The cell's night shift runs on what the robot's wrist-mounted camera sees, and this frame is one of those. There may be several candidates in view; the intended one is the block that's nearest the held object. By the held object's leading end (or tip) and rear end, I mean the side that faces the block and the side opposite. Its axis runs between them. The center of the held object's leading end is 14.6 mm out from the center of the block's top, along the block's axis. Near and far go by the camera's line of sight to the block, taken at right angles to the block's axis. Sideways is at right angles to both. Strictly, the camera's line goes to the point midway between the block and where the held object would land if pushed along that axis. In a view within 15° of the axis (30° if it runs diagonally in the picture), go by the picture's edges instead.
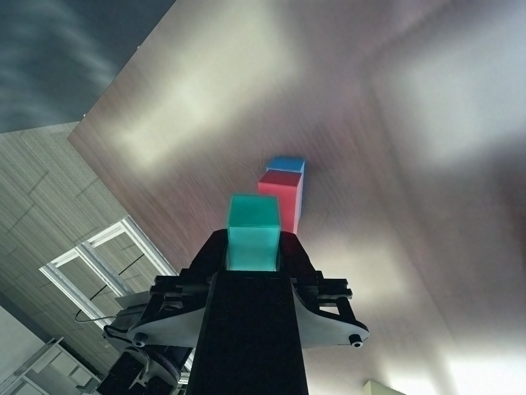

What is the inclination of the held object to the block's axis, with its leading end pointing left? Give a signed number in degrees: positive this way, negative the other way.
21
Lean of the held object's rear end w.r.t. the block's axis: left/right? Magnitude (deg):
Right, 21 degrees
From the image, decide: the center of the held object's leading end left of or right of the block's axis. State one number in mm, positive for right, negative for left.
-12
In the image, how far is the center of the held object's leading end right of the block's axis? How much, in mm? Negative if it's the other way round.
-12
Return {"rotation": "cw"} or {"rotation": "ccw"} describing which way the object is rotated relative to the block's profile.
{"rotation": "cw"}
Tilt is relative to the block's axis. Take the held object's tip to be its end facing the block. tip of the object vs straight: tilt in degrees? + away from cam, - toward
-3°
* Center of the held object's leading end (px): (254, 226)
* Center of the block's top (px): (275, 219)
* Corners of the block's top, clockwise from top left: (257, 181), (297, 187), (291, 253), (257, 245)
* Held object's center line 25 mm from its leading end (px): (253, 255)
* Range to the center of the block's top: 16.9 cm
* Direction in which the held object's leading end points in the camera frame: [-0.01, -0.63, 0.78]
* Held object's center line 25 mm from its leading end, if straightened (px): (240, 249)
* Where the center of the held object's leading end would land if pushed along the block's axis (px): (260, 216)
